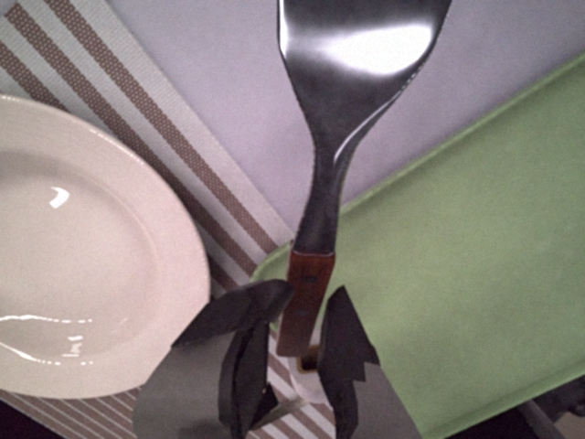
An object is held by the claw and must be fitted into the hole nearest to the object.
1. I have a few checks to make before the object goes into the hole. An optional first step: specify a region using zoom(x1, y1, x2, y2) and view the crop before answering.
zoom(230, 280, 360, 410)
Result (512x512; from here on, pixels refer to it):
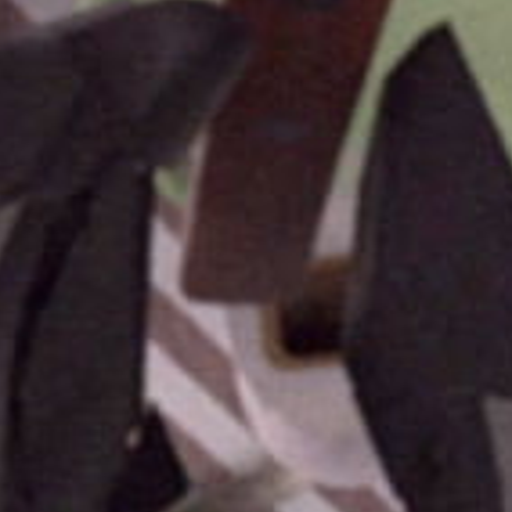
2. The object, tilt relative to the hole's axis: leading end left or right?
left
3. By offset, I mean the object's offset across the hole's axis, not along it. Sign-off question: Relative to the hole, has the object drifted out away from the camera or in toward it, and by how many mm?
In toward the camera, 4.3 mm
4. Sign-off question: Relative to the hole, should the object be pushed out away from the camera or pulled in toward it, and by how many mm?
Out away from the camera, 4.3 mm
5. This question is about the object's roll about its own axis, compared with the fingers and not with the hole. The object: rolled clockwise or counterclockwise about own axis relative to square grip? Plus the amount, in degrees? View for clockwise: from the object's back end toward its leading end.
counterclockwise, 2°
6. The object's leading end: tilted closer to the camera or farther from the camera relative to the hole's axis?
farther
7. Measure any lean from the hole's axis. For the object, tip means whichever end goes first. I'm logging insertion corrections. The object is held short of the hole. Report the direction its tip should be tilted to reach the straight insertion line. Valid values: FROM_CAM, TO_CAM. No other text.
TO_CAM
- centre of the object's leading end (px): (238, 275)
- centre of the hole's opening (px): (341, 308)
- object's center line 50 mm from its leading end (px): (270, 129)
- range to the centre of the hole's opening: 21.4 cm
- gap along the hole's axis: 0.0319 m
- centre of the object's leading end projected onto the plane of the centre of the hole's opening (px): (253, 347)
